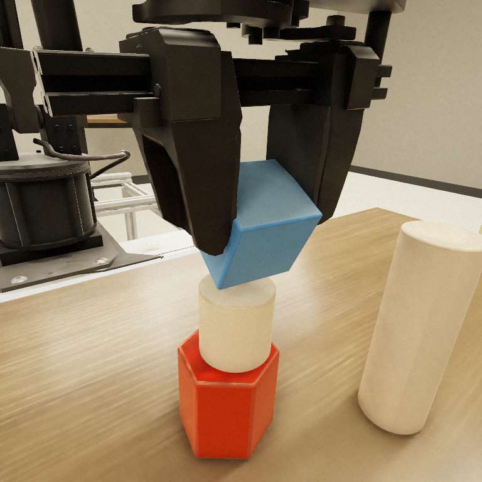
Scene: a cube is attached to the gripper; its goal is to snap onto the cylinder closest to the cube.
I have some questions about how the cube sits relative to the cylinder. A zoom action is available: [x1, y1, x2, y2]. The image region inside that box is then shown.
[150, 140, 360, 350]
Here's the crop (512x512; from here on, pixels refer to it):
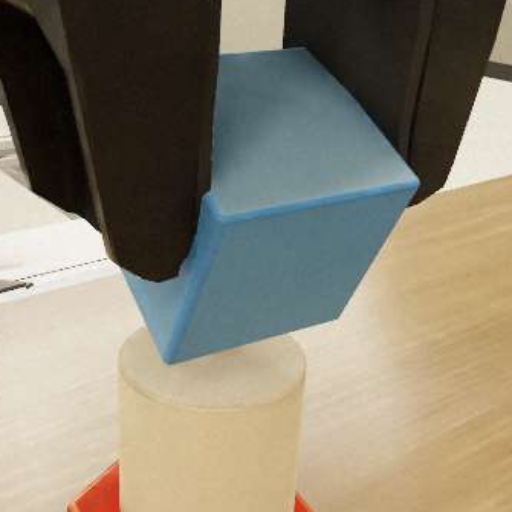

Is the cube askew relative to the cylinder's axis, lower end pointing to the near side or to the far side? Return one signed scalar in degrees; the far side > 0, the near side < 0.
+25

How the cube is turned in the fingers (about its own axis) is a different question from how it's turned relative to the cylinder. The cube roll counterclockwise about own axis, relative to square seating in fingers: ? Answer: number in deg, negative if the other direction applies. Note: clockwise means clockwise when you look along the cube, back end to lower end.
-7

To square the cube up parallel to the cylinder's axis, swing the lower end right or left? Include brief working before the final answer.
Lower end at (216, 268)
20 mm back along its center line: (253, 171)
If it were straight, that would be at (220, 136)
The difference has a component of 32.5 px right
At about 7.45 px/mm, that's 32.5 / 7.45 = 4.4 mm
Its back end leans asin(4.4 / 20) = 13° that way, so its lower end points left
Answer: right

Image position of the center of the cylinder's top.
(212, 353)

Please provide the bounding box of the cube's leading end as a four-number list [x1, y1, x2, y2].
[92, 189, 341, 369]

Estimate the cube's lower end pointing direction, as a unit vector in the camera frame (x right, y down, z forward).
[-0.24, 0.65, 0.72]

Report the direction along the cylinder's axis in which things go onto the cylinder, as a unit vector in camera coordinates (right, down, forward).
[-0.03, 0.92, 0.39]

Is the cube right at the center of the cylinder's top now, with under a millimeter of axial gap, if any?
no

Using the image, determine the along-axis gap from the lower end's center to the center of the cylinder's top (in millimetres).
14.3 mm

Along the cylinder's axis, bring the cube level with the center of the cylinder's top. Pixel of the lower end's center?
(213, 351)
